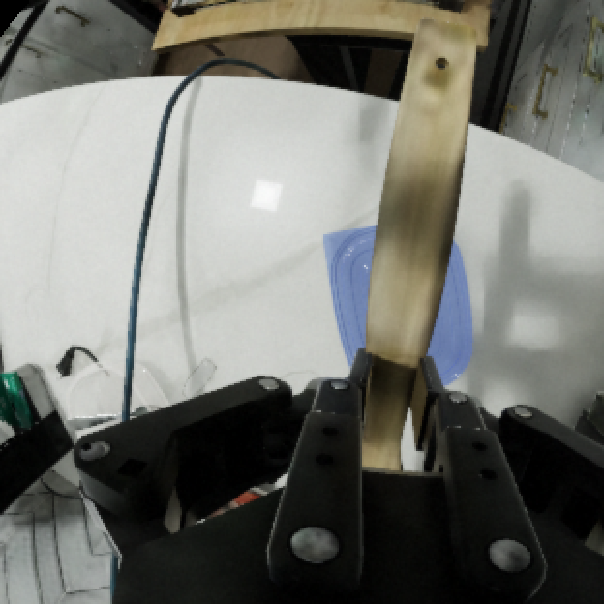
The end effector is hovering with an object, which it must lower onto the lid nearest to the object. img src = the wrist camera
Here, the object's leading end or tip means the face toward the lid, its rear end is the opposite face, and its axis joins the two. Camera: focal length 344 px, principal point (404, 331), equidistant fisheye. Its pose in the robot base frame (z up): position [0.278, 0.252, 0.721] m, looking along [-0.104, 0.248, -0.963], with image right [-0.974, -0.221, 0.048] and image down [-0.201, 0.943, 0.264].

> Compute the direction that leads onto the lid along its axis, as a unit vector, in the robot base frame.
[0.00, 0.00, -1.00]
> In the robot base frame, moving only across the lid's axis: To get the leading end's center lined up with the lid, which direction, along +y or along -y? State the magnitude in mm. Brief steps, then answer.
Move right ≈ 16.0 mm, along [-0.98, -0.22, 0.00]
Move down in the image ≈ 17.6 mm, along [-0.22, 0.98, 0.00]
y: 16.0 × -0.22 + 17.6 × 0.98 = 13.7 mm
=> +y, 13.7 mm
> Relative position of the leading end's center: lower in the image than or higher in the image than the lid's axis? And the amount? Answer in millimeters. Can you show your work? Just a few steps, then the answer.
Leading end at (383, 360), lid at (403, 312)
Gap along the axis ≈ 170.9 mm
Pushed straight on, it lands at (385, 293)
Its miss has a component of 19.5 px up in the image
Scale that way ≈ 1.11 px/mm
Offset = 19.5 / 1.11 = 17.6 mm
=> higher, 17.6 mm
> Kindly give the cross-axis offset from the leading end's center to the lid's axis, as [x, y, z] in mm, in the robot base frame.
[-19.5, 13.7, 0.0]
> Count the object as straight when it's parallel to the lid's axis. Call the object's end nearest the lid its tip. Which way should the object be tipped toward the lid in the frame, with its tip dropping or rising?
dropping
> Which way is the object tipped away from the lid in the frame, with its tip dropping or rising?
rising
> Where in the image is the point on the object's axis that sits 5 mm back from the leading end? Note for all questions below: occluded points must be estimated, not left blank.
(382, 365)
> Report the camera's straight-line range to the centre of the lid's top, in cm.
30.8 cm
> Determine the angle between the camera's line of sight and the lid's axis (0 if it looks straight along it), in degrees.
12 degrees
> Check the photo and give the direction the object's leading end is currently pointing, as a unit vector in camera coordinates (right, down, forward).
[-0.02, -0.35, 0.94]
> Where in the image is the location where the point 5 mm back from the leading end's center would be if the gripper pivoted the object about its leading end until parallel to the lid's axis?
(382, 364)
